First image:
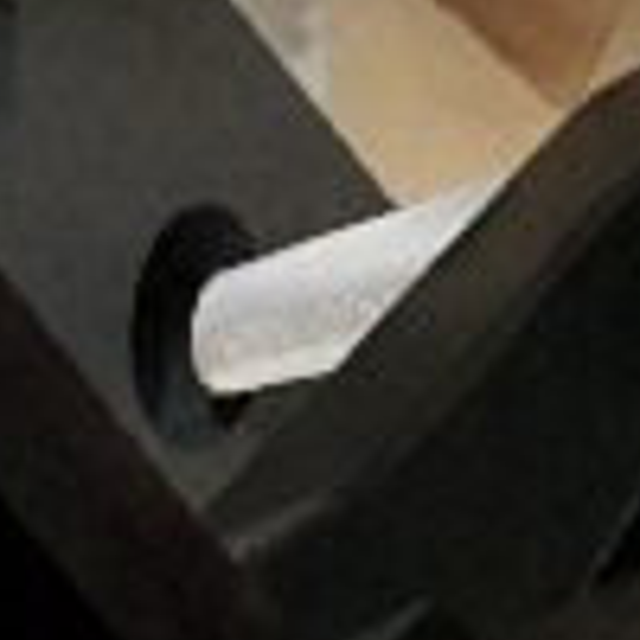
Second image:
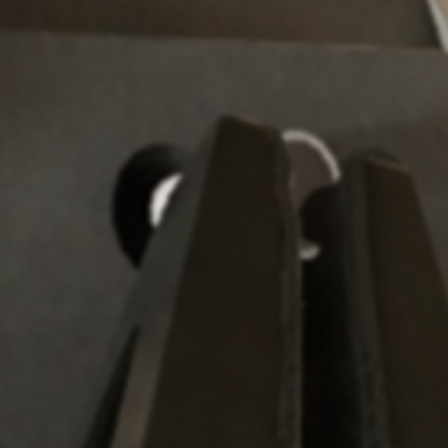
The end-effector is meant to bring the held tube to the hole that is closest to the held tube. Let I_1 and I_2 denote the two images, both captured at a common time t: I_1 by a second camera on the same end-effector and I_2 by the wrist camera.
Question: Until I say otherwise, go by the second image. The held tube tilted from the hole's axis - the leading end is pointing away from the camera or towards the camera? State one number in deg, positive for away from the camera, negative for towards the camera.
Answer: 15
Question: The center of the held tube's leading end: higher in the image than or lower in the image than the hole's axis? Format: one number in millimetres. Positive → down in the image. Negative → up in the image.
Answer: 0
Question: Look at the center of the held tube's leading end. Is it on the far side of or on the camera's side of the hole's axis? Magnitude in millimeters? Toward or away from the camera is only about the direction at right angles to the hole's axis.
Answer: 0 mm
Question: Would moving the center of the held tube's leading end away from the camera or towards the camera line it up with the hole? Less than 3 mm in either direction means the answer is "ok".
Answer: ok
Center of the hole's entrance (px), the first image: (201, 326)
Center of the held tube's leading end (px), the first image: (227, 331)
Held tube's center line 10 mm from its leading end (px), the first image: (366, 291)
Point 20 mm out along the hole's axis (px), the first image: (554, 303)
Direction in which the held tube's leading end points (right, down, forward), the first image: [-0.72, 0.28, 0.64]
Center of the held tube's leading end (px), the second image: (177, 213)
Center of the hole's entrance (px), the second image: (166, 213)
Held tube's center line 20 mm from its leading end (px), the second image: (229, 205)
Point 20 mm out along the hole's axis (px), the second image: (276, 201)
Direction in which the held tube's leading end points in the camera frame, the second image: [-0.30, 0.00, 0.95]
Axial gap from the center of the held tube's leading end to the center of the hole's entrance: 1 mm
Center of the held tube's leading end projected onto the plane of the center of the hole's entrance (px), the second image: (170, 214)
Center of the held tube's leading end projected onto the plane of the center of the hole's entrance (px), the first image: (204, 332)
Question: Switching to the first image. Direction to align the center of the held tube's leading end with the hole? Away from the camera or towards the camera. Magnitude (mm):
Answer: 0 mm
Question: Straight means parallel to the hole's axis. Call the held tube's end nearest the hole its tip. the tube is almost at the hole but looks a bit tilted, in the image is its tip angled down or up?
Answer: its tip is angled down.
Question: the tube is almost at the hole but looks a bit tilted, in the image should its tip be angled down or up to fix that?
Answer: its tip should be angled up.
